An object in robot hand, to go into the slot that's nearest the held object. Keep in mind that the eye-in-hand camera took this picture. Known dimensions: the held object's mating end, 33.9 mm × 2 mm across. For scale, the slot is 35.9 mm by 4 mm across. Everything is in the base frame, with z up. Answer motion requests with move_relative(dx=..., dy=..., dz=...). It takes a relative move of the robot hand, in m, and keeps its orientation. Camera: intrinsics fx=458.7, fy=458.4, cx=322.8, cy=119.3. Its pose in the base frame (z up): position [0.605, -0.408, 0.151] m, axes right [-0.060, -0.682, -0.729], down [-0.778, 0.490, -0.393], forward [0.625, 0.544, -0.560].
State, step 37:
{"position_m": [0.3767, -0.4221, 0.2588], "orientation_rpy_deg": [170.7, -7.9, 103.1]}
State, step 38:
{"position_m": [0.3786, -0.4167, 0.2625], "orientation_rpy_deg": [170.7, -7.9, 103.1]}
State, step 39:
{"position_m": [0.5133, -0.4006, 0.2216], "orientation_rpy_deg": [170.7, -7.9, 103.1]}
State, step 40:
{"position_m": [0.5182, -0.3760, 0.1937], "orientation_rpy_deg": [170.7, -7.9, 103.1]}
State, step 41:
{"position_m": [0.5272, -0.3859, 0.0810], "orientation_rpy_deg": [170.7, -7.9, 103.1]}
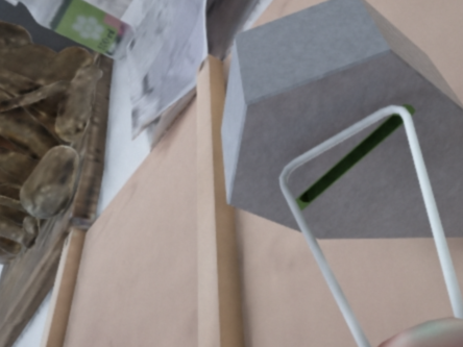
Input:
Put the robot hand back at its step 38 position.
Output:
move_relative(dx=-0.1486, dy=-0.0308, dz=0.1815)
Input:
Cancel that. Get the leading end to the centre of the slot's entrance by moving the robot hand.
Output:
move_relative(dx=0.0011, dy=0.0074, dz=-0.0114)
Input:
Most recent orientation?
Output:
[170.7, -7.9, 103.1]
